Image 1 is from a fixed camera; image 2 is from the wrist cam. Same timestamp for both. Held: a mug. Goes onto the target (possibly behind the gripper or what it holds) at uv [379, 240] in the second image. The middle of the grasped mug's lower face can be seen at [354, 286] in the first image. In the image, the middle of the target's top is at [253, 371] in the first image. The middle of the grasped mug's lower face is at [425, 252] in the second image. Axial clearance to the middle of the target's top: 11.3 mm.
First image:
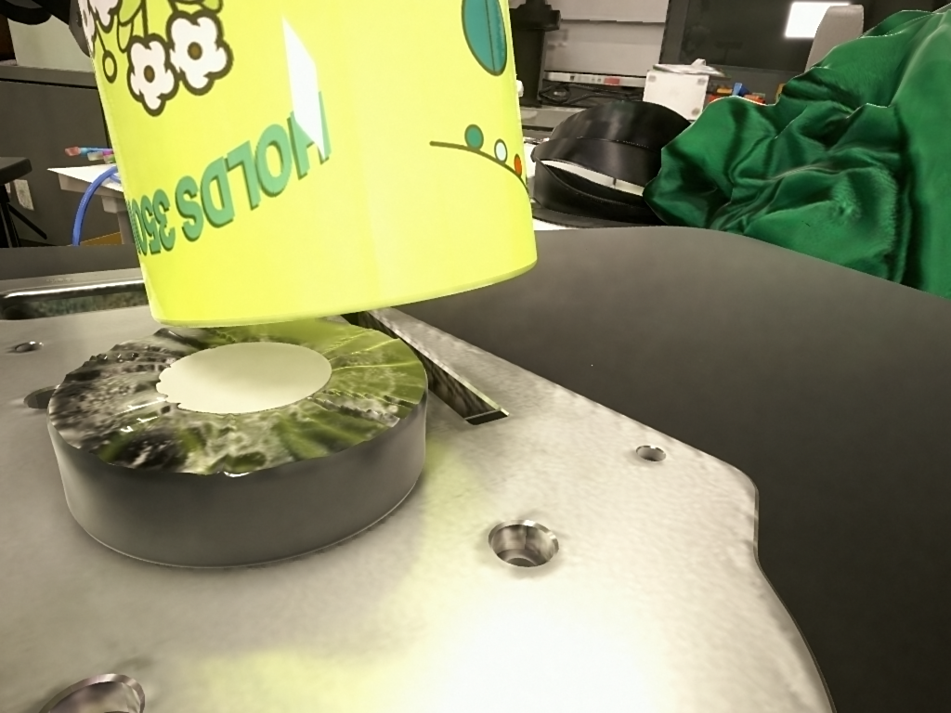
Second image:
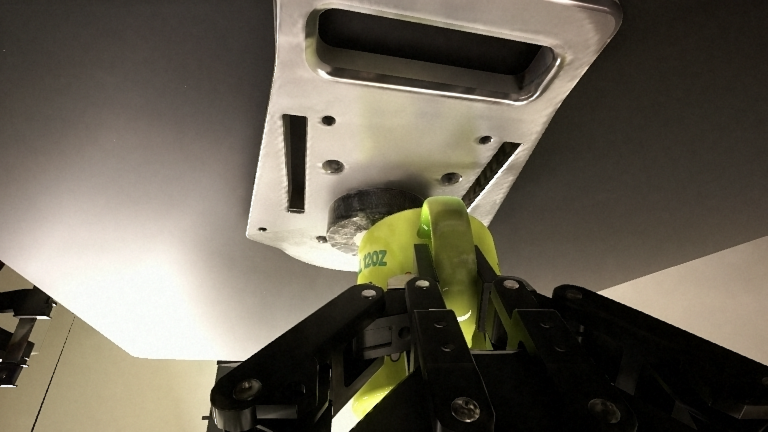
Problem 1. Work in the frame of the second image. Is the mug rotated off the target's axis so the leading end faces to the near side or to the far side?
far side
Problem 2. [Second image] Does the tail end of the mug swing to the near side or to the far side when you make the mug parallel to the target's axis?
far side
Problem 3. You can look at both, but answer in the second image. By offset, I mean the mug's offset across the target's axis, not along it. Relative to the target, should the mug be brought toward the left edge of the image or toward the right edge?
It should be brought toward the left edge.
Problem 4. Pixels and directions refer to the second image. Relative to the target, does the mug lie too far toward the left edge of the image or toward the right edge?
It lies too far toward the right edge.
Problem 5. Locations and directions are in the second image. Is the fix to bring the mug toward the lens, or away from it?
Away from the lens, 4.6 mm.
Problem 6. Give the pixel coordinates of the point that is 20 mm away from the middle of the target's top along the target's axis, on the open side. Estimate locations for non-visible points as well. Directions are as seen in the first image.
[245, 277]
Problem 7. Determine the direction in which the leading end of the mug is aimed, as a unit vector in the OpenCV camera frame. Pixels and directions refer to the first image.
[0.13, 0.96, 0.24]
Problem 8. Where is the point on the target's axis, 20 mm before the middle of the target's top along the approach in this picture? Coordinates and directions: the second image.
[380, 269]
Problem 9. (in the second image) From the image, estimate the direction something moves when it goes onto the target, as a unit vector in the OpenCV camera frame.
[-0.02, -0.88, 0.47]
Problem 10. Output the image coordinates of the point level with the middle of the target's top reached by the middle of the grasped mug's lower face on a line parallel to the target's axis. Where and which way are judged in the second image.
[423, 236]
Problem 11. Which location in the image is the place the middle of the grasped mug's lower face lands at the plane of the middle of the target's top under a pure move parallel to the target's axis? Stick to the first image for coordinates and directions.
[355, 331]
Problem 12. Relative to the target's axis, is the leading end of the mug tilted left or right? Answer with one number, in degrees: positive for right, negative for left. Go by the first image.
8
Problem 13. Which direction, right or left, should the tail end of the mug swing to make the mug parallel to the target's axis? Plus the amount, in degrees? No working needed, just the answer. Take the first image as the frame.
8° right
